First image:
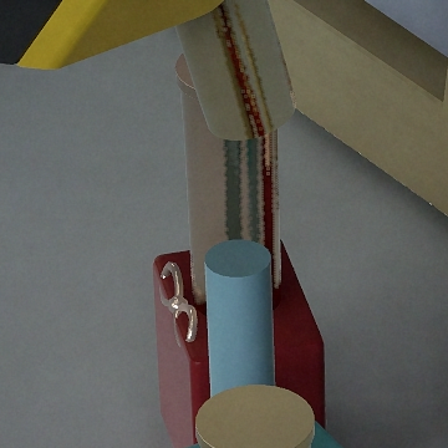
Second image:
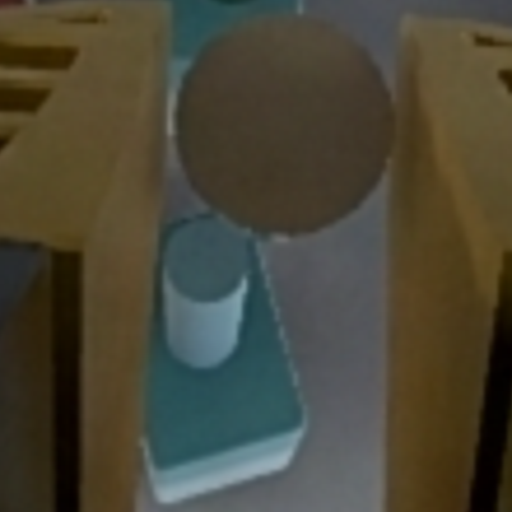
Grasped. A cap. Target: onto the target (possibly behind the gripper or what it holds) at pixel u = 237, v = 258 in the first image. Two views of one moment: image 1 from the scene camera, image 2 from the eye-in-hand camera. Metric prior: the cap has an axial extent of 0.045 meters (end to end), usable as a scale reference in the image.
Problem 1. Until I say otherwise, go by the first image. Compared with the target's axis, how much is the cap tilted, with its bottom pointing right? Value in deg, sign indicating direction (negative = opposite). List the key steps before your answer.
Bottom at (251, 112)
10 mm back along its center line: (233, 52)
If it were straight, that would be at (249, 49)
The difference has a component of 16.4 px left
At about 7.48 px/mm, that's 16.4 / 7.48 = 2.2 mm
Its back end leans asin(2.2 / 10) = 13° that way, so its bottom points right
=> 13
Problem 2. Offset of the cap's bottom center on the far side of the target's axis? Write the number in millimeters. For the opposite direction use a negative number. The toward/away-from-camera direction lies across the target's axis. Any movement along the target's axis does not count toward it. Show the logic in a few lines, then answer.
The first image: bottom at (251, 112), target at (237, 258)
The second image: bottom at (268, 173), target at (206, 260)
Let g be the gap along the axis, d the offset away from the first image's camera, and s the offset to the right in the first image
s ≈ 2.7 mm
In the first image it looks 19.6 mm out along the axis: 0.82 g + 0.57 d = 19.6
In the second image it looks 5.2 mm across the axis (right is positive): -0.99 d + 0.17 s = 5.2
Solving: g = 27.2 mm, d = -4.8 mm
=> -4.8
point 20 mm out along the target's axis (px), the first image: (233, 138)
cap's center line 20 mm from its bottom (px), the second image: (273, 155)
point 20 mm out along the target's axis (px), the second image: (210, 210)
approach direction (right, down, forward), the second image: [-0.04, 0.47, 0.88]
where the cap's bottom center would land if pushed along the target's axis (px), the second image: (255, 247)
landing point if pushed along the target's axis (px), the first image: (257, 277)
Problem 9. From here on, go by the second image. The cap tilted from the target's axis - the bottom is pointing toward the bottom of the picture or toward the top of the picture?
up
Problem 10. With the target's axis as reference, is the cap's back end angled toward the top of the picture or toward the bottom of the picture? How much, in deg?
13 degrees down
